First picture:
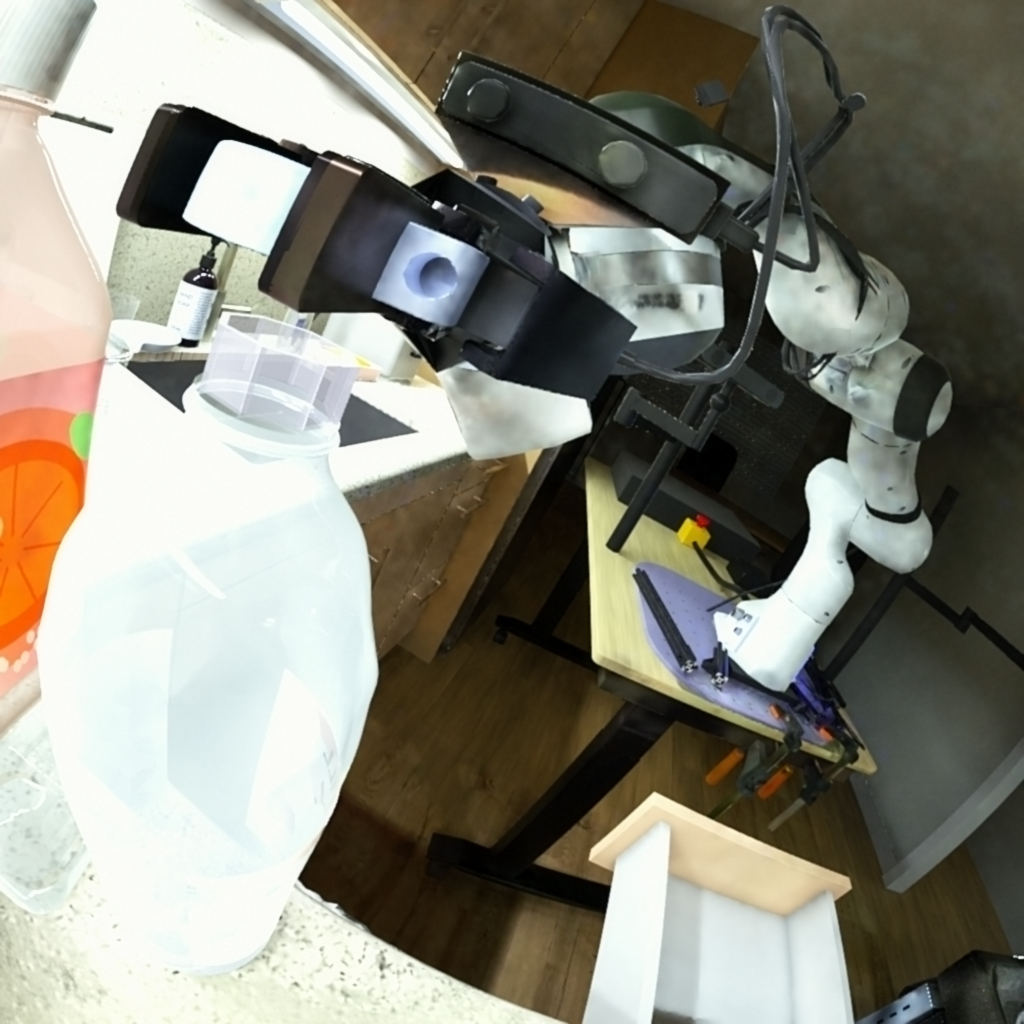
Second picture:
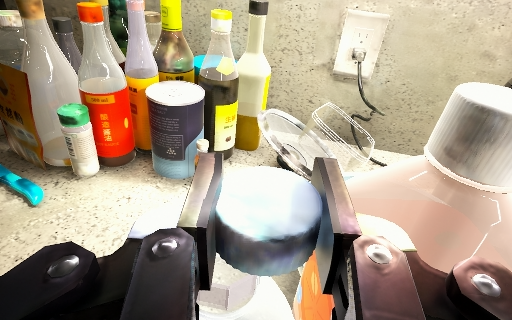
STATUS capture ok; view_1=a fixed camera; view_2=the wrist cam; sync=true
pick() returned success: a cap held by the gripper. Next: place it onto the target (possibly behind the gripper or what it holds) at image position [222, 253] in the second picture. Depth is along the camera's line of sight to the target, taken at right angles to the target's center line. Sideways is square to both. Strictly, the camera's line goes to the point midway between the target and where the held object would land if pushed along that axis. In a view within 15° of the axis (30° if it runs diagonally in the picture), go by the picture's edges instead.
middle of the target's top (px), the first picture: [289, 337]
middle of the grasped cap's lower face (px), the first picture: [265, 246]
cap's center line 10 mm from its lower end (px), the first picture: [291, 195]
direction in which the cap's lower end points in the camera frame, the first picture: [-0.49, 0.81, 0.32]
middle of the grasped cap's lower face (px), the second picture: [263, 232]
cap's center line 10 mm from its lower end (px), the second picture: [265, 208]
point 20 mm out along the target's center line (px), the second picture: [225, 209]
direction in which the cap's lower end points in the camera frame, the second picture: [-0.05, 0.83, 0.56]
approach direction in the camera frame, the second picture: [-0.10, 0.82, 0.56]
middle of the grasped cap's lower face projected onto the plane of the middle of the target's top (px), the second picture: [259, 258]
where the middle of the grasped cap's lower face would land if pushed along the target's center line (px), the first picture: [240, 313]
